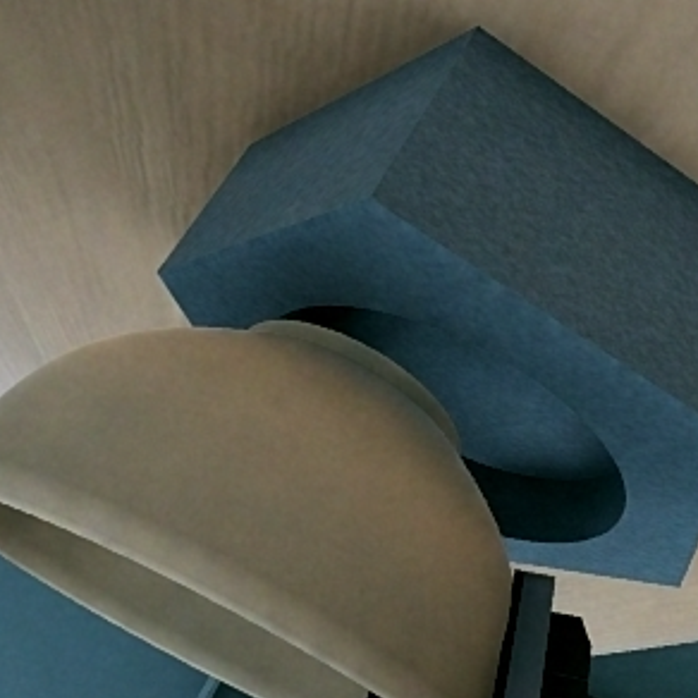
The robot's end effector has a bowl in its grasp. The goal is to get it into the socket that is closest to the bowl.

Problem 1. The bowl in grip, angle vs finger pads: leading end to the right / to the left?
Right
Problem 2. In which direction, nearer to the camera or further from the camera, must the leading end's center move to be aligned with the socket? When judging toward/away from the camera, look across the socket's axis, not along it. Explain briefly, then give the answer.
Leading end at [349, 407], socket at [435, 443]
Gap along the axis ≈ 5.2 mm
Pushed straight in, it lands at [360, 386]
Its miss has a component of 13.7 px nearer to the camera
Scale that way ≈ 2.04 px/mm
Offset = 13.7 / 2.04 = 6.7 mm
=> Further
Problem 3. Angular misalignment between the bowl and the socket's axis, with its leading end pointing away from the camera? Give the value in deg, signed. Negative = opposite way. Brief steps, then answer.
If it were straight, the bowl would be seen about 67° from end-on
It's seen about 64° from end-on
Its back end leans 67 - 64 = 3° nearer to the camera, so its leading end points further from the camera
=> 3
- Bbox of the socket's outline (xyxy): [261, 305, 625, 542]
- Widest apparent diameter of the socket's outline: 399 px
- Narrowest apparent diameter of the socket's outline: 168 px
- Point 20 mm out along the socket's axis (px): [394, 524]
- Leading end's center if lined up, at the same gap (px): [424, 463]
